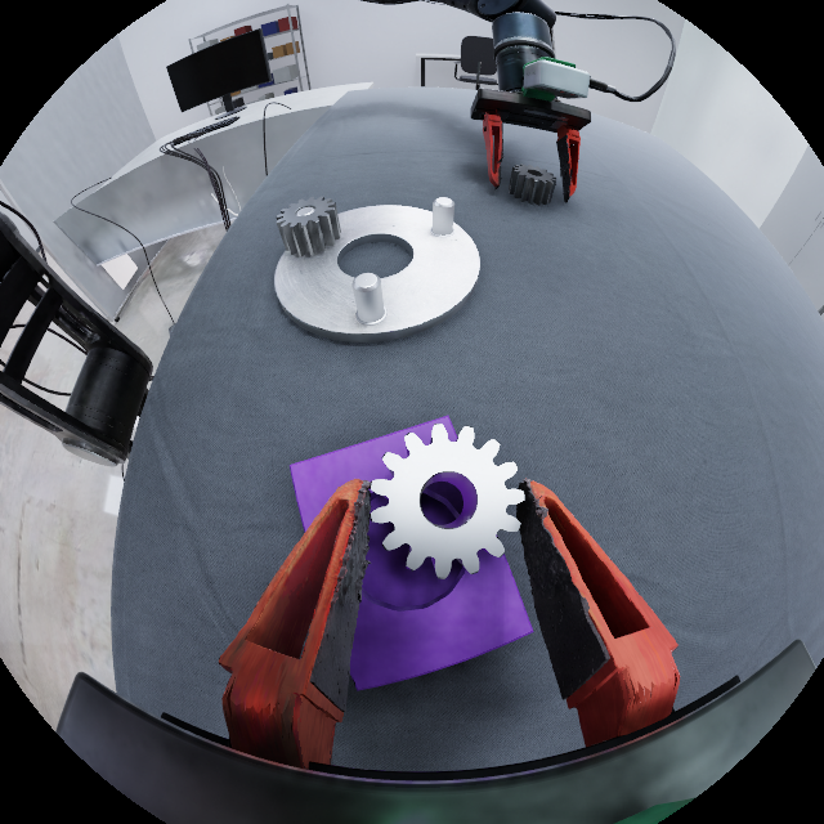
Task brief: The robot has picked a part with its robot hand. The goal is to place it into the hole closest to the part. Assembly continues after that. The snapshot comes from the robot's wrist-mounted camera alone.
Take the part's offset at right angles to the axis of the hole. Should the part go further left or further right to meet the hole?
left
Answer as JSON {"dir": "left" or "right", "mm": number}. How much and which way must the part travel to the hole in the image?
{"dir": "left", "mm": 13}
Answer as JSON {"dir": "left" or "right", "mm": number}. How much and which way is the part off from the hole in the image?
{"dir": "right", "mm": 13}
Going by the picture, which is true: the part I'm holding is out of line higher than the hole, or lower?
higher
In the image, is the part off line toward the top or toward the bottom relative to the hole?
Toward the top
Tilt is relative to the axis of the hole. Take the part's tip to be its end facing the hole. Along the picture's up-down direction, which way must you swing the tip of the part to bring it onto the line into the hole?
Downward
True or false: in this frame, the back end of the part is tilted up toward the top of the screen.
False
